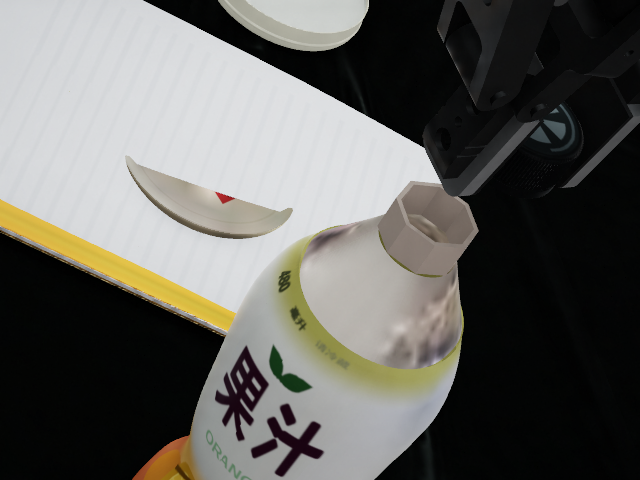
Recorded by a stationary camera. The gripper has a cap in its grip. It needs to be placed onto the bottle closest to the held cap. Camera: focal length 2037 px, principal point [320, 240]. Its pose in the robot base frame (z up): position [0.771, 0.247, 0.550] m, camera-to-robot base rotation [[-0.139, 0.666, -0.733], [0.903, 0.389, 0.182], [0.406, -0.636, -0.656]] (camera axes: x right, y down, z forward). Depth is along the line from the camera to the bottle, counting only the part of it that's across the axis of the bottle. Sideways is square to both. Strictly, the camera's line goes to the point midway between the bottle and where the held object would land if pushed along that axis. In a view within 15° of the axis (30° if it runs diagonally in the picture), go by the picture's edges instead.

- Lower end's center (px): [506, 154]
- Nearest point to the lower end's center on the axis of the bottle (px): [480, 152]
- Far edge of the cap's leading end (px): [525, 126]
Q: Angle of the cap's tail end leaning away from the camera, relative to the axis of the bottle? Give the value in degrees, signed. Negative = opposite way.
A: -1
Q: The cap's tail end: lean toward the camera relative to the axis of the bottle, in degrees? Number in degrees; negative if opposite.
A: 1
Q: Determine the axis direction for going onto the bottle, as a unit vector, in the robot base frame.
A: [0.00, 0.00, -1.00]
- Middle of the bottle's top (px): [437, 214]
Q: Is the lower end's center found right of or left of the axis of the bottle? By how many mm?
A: 6.1 mm right
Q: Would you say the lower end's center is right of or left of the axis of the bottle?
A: Right
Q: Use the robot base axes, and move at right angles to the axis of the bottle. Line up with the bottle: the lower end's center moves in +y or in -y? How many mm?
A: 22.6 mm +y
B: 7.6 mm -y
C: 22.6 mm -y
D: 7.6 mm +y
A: B
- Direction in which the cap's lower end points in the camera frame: [-0.43, 0.61, 0.67]
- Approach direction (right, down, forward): [-0.41, 0.64, 0.66]
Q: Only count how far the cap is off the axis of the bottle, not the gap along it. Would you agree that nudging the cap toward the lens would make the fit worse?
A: No
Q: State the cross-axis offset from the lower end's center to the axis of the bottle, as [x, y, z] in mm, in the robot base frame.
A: [3.9, -7.6, 0.0]
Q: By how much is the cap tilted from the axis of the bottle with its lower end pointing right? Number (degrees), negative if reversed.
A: -2
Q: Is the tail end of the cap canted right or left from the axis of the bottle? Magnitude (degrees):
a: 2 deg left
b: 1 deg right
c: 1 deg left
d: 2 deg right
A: d
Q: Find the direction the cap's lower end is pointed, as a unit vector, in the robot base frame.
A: [-0.02, -0.03, -1.00]
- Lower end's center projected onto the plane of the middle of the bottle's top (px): [463, 215]
